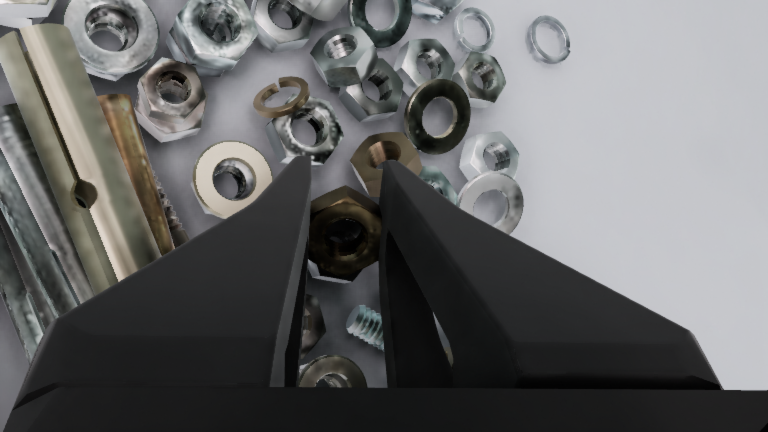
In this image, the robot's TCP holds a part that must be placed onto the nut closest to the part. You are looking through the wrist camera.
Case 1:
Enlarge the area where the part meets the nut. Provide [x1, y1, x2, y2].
[230, 140, 430, 340]
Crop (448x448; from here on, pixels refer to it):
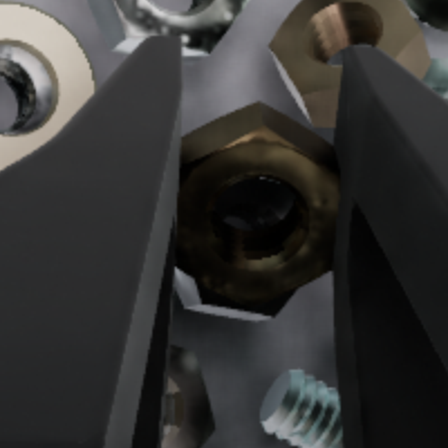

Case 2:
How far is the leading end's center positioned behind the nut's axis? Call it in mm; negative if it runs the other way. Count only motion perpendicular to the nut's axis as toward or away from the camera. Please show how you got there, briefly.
Leading end at [252, 187], nut at [250, 243]
Gap along the axis ≈ 6.0 mm
Pushed straight on, it lands at [228, 197]
Its miss has a component of 5.6 px toward the viewer
Scale that way ≈ 10.08 px/mm
Offset = 5.6 / 10.08 = 0.6 mm
=> -0.6

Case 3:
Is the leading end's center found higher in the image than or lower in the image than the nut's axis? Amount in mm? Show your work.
Leading end at [252, 187], nut at [250, 243]
Gap along the axis ≈ 6.0 mm
Pushed straight on, it lands at [228, 197]
Its miss has a component of 51.0 px toward the top of the picture
Scale that way ≈ 10.85 px/mm
Offset = 51.0 / 10.85 = 4.7 mm
=> 4.7 mm higher

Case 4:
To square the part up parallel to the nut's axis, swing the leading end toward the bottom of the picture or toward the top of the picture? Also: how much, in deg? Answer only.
25° down
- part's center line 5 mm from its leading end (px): [255, 211]
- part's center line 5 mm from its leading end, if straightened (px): [273, 179]
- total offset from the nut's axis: 4.7 mm
